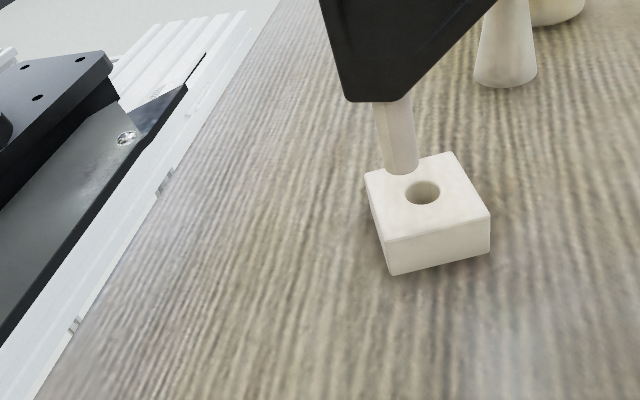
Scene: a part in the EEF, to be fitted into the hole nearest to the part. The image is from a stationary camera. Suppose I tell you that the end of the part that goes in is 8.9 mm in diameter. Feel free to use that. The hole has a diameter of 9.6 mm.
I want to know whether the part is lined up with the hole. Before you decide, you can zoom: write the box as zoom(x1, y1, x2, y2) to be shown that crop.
zoom(330, 70, 560, 300)
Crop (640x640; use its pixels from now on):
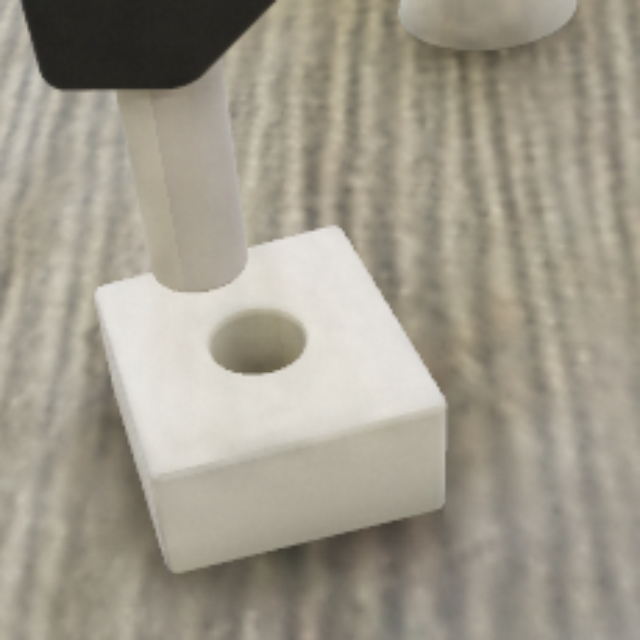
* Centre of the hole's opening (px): (256, 338)
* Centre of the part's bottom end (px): (199, 266)
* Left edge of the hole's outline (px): (208, 344)
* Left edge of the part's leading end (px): (151, 272)
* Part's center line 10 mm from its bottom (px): (185, 174)
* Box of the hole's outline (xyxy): [208, 306, 306, 371]
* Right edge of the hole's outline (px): (306, 332)
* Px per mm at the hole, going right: 10.0
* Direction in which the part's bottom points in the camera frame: [0.23, 0.74, 0.63]
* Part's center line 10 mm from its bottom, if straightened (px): (187, 176)
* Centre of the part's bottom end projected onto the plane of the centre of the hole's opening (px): (217, 394)
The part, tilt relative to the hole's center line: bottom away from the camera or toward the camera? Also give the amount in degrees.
1° toward
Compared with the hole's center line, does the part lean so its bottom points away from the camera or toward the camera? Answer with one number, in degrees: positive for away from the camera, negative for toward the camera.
-1
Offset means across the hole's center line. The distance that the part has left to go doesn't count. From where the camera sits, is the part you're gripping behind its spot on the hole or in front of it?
In front
